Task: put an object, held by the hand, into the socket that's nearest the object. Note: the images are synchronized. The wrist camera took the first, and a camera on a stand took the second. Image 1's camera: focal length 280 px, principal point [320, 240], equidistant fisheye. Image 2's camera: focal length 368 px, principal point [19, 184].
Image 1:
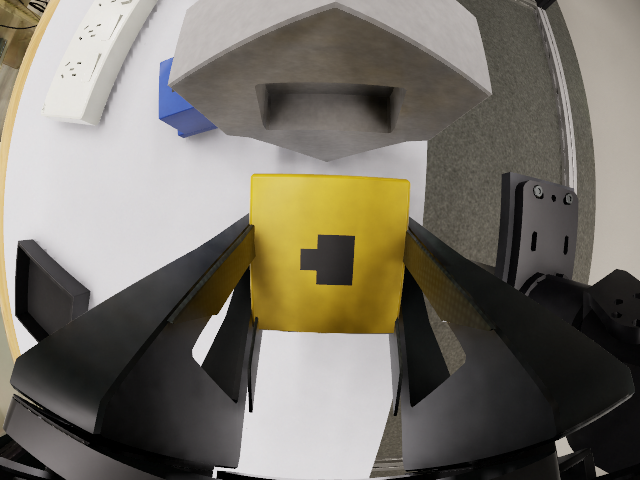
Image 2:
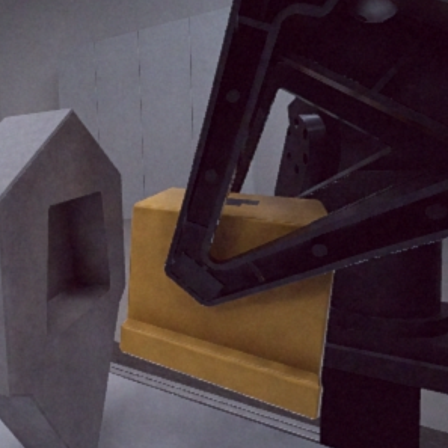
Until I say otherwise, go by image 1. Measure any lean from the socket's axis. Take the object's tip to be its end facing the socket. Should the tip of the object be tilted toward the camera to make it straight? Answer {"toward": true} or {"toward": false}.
{"toward": false}
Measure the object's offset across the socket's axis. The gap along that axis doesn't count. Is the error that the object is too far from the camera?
No
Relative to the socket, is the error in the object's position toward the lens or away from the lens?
Toward the lens
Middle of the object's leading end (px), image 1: [329, 178]
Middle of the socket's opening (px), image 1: [329, 111]
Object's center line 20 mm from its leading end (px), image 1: [327, 236]
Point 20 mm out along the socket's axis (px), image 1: [328, 163]
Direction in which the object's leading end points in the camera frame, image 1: [0.03, -0.99, -0.16]
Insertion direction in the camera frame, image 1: [0.02, -1.00, -0.07]
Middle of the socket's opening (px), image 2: [81, 255]
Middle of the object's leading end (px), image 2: [149, 256]
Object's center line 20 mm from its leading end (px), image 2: [214, 269]
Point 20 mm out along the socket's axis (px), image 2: [132, 261]
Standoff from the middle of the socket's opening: 26 mm
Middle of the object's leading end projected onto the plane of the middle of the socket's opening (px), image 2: [81, 249]
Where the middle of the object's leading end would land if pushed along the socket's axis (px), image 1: [330, 108]
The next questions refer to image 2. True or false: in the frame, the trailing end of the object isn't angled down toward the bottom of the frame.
False
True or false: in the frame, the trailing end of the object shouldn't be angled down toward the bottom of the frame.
True
